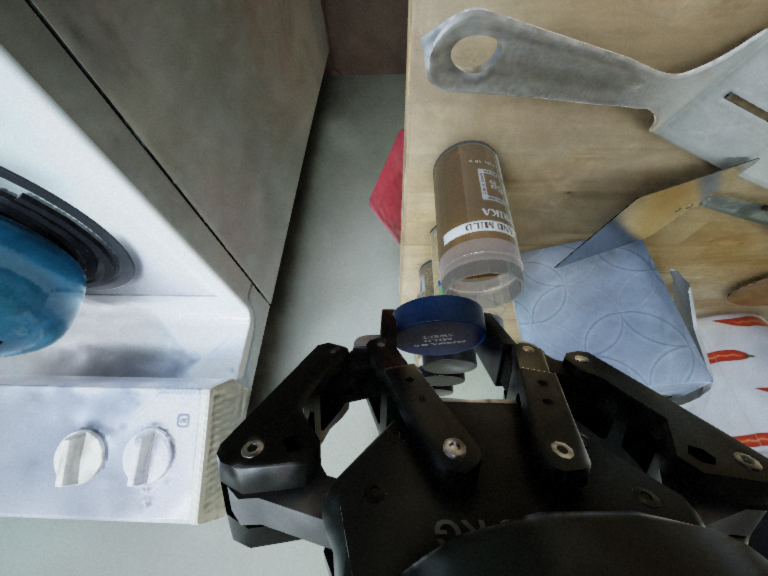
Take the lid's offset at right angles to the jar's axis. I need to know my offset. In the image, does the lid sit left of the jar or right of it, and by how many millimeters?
Left of it, 26 mm

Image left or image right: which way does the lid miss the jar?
Image left

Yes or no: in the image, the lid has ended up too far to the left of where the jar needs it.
Yes

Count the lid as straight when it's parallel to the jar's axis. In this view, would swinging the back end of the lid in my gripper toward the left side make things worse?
No
